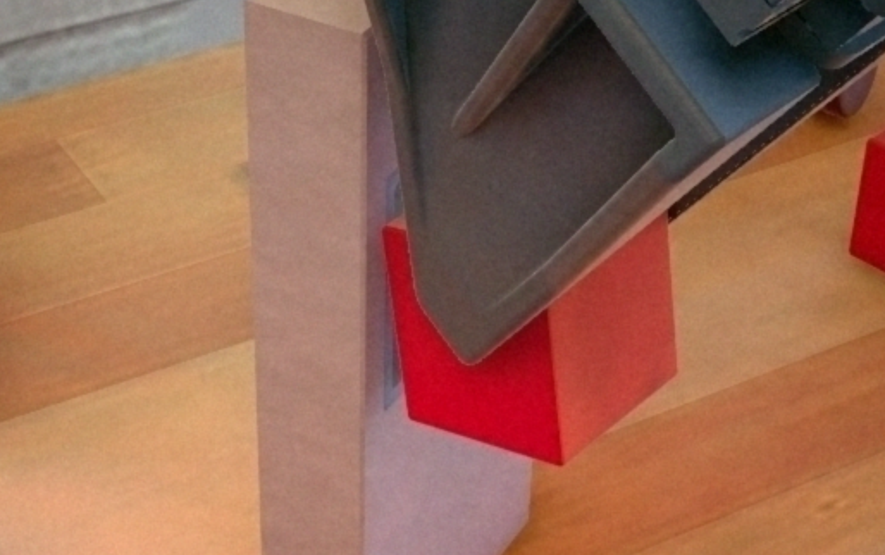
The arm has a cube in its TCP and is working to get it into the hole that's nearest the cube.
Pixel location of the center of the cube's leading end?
(456, 283)

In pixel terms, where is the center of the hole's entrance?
(449, 235)

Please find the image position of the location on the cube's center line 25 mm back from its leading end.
(597, 321)

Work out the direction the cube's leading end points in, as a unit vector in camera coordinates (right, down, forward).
[-0.77, -0.23, 0.60]

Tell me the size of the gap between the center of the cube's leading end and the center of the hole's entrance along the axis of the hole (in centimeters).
0.58 cm

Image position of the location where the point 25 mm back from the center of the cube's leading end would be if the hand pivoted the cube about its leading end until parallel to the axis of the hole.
(613, 336)

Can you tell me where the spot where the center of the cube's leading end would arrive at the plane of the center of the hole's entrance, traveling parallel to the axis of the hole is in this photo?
(421, 271)

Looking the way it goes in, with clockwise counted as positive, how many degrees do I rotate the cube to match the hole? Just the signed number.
-2

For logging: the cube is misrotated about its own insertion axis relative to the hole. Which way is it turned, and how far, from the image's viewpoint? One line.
clockwise 2 degrees

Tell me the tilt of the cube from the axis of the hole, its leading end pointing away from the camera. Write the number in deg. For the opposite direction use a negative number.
15

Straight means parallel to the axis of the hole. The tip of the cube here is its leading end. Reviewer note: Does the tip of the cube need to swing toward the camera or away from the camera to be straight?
The tip needs to swing 15° toward the camera.

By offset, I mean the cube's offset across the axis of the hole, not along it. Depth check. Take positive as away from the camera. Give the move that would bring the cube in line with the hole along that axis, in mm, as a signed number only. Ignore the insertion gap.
+5.9

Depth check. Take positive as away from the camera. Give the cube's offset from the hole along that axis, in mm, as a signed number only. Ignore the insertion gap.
-5.9

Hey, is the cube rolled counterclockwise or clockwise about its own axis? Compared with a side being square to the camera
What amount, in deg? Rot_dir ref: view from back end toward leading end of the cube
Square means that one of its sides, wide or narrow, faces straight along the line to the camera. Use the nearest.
counterclockwise, 35 deg

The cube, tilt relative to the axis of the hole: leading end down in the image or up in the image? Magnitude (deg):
down, 3 deg
